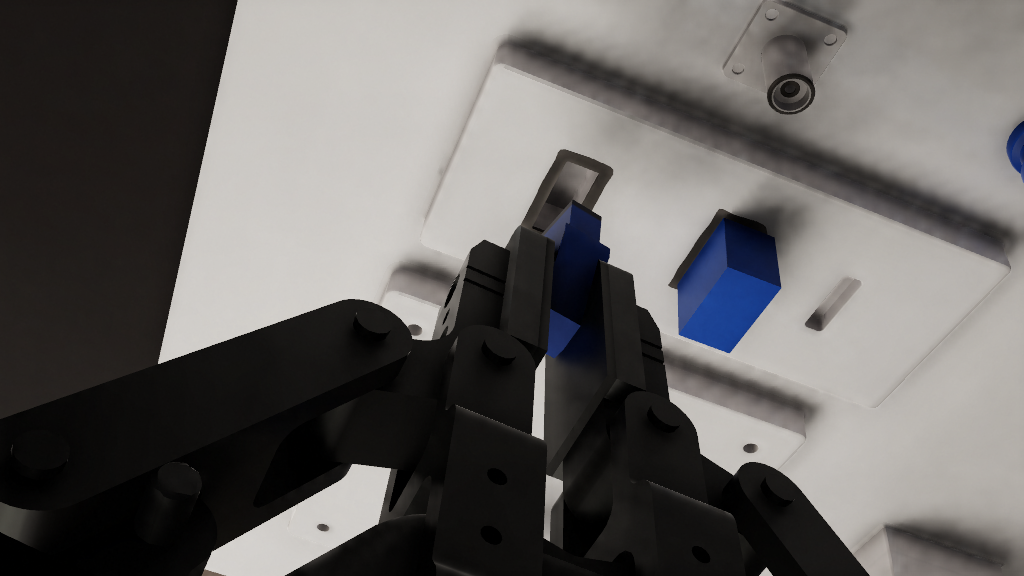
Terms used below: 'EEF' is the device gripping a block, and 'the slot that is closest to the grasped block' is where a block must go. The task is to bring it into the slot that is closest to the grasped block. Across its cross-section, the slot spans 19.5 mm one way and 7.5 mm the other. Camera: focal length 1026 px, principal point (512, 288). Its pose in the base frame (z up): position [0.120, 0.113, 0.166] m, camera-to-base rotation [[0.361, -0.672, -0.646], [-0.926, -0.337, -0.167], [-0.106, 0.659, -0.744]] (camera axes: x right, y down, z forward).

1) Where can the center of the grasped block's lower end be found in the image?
(560, 238)

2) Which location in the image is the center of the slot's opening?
(564, 201)

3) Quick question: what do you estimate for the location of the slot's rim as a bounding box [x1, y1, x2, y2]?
[530, 160, 600, 240]

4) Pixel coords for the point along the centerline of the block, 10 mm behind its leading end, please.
(555, 271)

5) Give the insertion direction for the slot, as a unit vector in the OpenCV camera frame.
[0.11, -0.66, 0.74]

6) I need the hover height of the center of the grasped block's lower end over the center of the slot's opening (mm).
18

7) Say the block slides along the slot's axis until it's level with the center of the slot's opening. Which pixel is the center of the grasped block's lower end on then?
(566, 182)

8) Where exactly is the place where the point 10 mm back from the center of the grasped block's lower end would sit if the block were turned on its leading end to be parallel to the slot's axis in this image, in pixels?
(556, 271)

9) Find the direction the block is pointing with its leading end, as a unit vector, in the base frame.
[0.01, -0.01, -1.00]

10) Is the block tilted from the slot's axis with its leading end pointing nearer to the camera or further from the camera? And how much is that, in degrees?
0 deg

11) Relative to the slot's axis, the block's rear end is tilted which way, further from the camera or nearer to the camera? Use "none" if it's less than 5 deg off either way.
none

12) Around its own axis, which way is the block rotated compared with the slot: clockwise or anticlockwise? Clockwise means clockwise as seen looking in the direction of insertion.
Clockwise

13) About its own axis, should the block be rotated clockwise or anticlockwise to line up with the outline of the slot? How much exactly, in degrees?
11 deg anticlockwise

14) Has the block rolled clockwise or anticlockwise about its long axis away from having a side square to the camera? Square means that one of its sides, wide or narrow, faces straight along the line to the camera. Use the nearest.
Clockwise

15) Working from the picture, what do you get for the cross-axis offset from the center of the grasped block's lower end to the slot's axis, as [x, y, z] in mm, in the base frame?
[-4.7, -1.6, 0.0]

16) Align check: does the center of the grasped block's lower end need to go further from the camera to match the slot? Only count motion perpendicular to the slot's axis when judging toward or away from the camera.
Yes

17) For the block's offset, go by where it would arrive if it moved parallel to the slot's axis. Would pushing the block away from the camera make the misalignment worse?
No

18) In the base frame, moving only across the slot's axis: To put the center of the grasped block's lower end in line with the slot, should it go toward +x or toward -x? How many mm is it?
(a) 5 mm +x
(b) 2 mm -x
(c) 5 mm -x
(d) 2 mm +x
c

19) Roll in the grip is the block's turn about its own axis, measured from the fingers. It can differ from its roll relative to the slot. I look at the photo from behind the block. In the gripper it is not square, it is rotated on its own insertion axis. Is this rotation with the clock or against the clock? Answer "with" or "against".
with

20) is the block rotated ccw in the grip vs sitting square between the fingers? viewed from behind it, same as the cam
no
